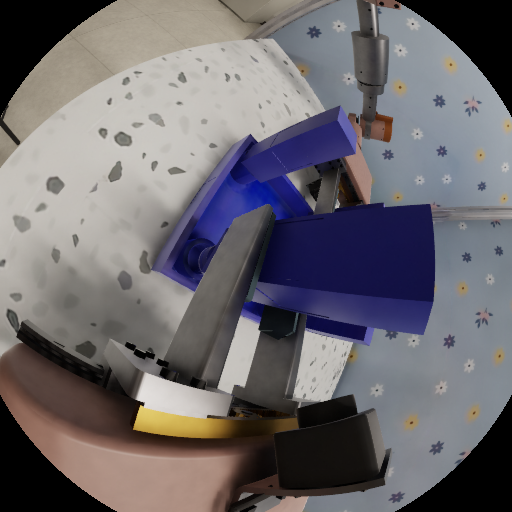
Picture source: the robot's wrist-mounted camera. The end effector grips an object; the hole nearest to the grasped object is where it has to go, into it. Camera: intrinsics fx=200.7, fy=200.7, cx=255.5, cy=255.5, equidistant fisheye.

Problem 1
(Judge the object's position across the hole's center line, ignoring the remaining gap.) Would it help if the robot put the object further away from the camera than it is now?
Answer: Yes
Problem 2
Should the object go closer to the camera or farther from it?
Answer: Farther
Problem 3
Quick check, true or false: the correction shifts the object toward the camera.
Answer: False
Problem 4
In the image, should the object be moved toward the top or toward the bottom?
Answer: Top
